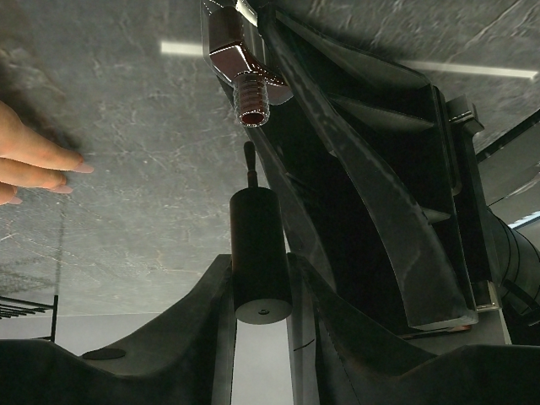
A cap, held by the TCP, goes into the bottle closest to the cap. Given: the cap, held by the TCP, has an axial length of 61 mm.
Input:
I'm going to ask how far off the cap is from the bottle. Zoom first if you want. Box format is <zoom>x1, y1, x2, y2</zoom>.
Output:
<zoom>170, 70, 350, 250</zoom>
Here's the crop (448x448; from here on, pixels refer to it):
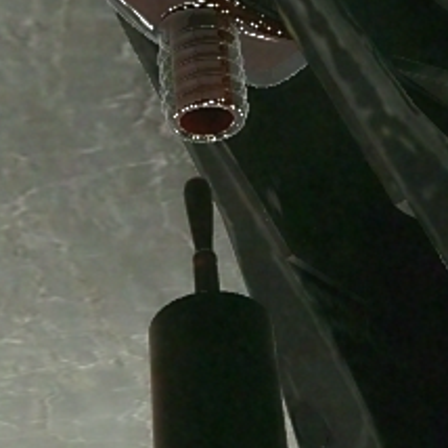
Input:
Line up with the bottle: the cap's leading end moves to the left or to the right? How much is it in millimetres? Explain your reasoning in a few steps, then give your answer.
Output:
Leading end at [197, 184], bottle at [206, 121]
Gap along the axis ≈ 9.3 mm
Pushed straight in, it lands at [193, 123]
Its miss has a component of 13.7 px to the left
Scale that way ≈ 7.34 px/mm
Offset = 13.7 / 7.34 = 1.9 mm
Answer: 1.9 mm right
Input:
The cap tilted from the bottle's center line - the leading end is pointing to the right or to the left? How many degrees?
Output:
1° left
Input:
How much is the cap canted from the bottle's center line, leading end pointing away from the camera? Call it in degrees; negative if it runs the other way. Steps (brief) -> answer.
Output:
If it were straight, the cap would be seen about 62° from end-on
It's seen about 45° from end-on
Its tail end leans 62 - 45 = 17° nearer to the camera, so its leading end points further from the camera
Answer: 17
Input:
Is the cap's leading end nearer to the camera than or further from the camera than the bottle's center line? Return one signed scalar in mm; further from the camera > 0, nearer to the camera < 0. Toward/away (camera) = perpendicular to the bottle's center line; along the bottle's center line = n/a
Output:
0.2
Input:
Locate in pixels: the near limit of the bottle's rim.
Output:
[205, 107]
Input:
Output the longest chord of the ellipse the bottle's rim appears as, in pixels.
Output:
54
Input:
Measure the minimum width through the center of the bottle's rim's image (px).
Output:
28
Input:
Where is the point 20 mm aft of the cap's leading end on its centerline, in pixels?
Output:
[206, 299]
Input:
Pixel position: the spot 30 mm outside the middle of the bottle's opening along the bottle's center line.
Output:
[221, 327]
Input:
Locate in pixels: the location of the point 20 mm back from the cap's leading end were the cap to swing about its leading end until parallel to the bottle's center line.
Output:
[206, 324]
